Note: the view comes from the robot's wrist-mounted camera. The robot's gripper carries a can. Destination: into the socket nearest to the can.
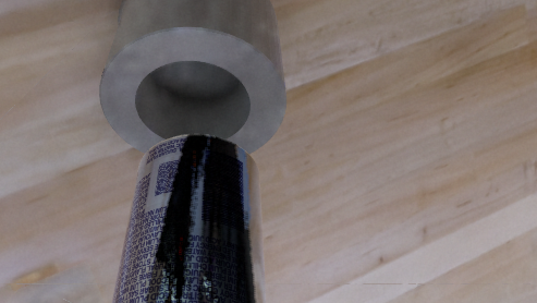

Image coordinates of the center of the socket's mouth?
x=192, y=106

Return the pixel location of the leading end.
x=199, y=167

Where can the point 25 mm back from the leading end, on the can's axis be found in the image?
x=196, y=215

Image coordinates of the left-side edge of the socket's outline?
x=135, y=101

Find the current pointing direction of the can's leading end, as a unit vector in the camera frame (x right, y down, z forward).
[0.04, -0.67, 0.74]

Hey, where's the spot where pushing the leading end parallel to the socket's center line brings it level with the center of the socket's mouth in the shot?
x=203, y=117

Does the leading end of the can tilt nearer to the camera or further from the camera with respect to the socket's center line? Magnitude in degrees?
0.9° further

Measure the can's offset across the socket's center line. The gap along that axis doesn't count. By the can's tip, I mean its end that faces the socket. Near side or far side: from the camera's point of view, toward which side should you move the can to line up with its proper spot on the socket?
Near side

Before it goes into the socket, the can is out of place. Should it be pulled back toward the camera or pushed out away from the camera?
Pulled back
